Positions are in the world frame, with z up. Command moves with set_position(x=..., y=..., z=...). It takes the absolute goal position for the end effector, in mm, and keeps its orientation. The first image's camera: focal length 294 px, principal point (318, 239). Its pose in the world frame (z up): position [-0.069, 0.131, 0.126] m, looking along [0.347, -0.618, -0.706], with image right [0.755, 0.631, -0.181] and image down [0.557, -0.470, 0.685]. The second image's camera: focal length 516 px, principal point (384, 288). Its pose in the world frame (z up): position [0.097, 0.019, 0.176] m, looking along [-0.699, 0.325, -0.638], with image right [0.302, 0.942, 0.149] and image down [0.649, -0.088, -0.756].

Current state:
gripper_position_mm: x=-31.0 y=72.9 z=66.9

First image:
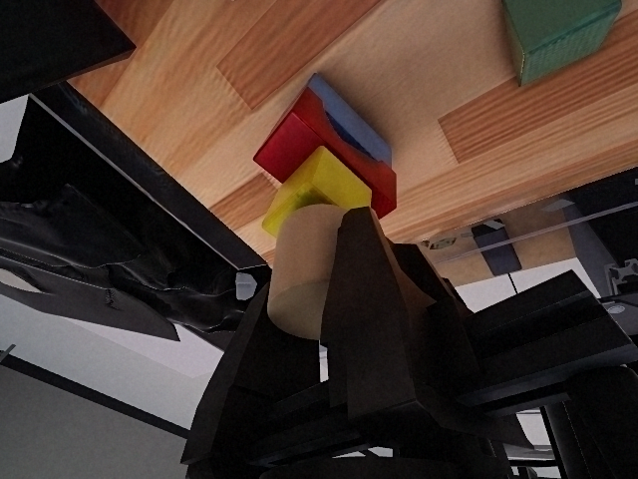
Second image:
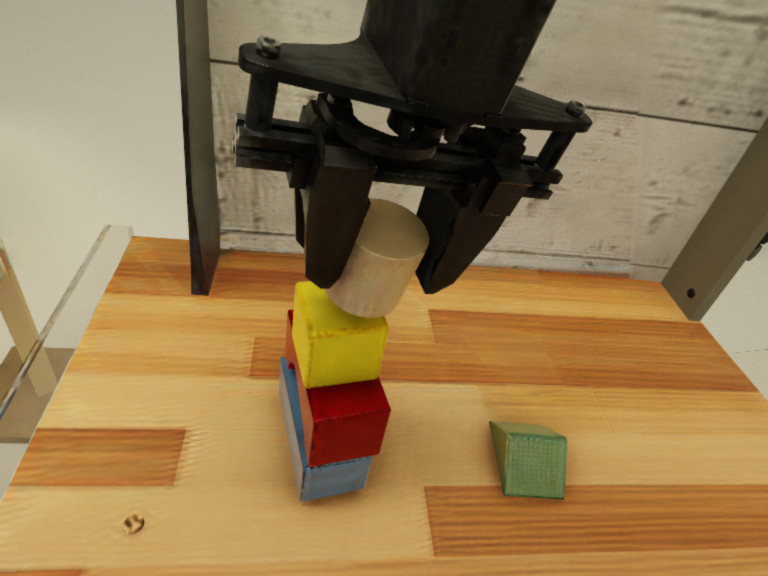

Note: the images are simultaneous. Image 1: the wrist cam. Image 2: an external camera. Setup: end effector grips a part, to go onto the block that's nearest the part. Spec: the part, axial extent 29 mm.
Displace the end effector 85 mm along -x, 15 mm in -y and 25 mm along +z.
set_position(x=-116.0, y=57.9, z=91.9)
